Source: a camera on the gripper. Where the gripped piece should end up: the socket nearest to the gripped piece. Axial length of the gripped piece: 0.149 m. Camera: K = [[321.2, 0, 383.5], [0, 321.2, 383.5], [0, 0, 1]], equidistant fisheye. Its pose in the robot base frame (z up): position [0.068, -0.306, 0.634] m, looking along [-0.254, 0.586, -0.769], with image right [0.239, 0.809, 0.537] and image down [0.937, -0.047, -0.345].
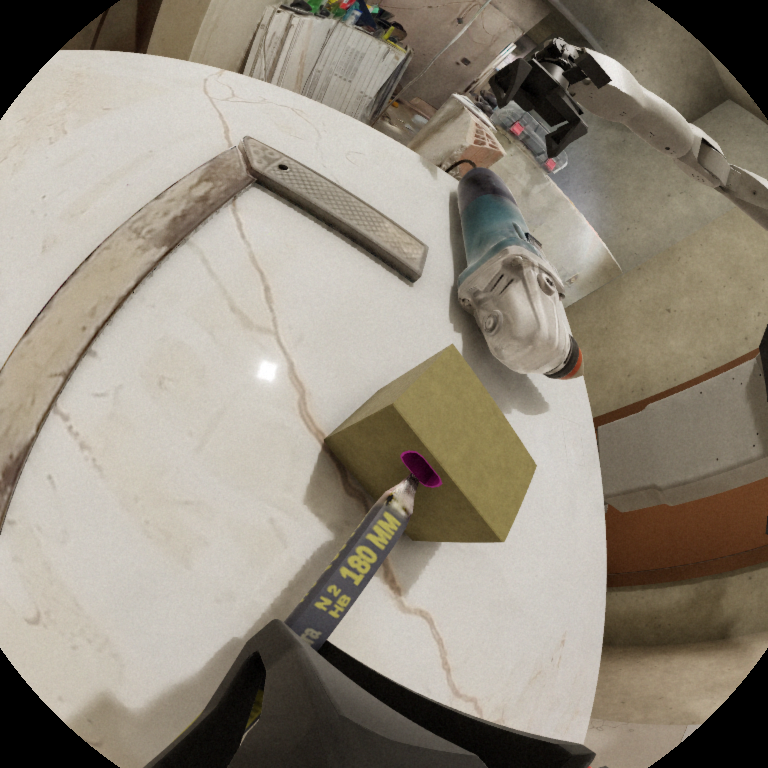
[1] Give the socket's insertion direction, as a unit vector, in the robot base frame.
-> [-0.51, 0.86, 0.00]
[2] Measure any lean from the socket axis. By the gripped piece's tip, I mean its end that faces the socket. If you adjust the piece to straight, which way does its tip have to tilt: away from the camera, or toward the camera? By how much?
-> Away from the camera, 1.6 degrees
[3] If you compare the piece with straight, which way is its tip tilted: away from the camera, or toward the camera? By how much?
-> Toward the camera, 1.6 degrees
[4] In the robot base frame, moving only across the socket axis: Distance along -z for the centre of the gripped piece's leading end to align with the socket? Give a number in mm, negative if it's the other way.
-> -4
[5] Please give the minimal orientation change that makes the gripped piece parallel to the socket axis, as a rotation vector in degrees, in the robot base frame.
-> [0, 0, -4]
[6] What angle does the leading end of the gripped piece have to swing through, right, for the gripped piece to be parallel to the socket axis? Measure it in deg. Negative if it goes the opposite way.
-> 4.0
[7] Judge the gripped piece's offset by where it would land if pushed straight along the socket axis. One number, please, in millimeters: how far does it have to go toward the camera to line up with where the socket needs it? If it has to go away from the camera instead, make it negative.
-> +4 mm
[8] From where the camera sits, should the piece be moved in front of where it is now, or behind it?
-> in front
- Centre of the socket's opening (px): [421, 469]
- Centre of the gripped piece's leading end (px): [415, 477]
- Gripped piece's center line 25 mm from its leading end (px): [378, 531]
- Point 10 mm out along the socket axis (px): [405, 489]
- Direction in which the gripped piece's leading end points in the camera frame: [0.53, -0.57, 0.63]
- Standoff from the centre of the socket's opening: 1 mm
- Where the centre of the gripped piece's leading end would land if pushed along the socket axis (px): [417, 474]
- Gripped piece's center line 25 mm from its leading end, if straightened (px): [374, 528]
